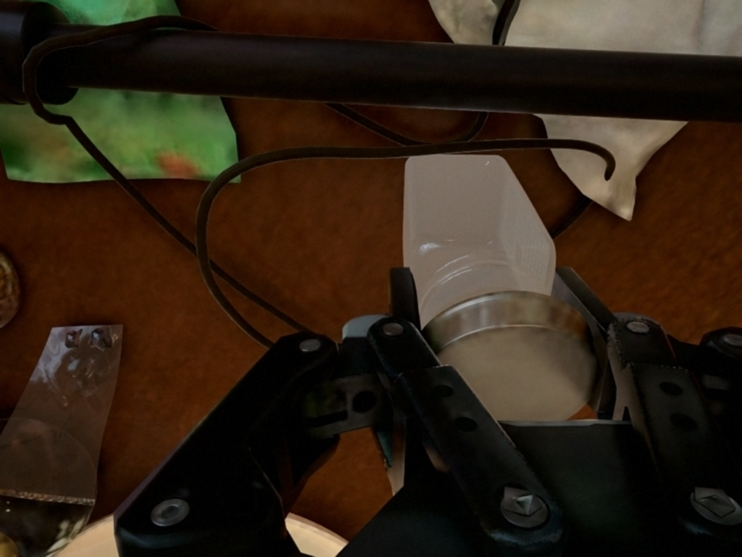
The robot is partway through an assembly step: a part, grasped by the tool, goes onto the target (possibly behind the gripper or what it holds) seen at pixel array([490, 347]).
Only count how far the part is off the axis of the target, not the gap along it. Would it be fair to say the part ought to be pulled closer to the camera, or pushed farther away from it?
pushed

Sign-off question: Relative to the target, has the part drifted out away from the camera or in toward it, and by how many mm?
In toward the camera, 1.7 mm

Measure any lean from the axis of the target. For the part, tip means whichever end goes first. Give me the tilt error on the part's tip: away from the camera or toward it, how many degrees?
Toward the camera, 11°

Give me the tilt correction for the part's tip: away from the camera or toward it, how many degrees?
Away from the camera, 11°

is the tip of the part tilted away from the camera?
no

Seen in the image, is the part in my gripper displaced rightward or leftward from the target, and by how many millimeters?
Rightward, 1.7 mm

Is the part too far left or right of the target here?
right

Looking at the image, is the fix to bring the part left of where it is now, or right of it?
The fix is to bring it left.

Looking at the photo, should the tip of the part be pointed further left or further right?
It should be pointed further left.

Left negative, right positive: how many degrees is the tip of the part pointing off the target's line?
4°
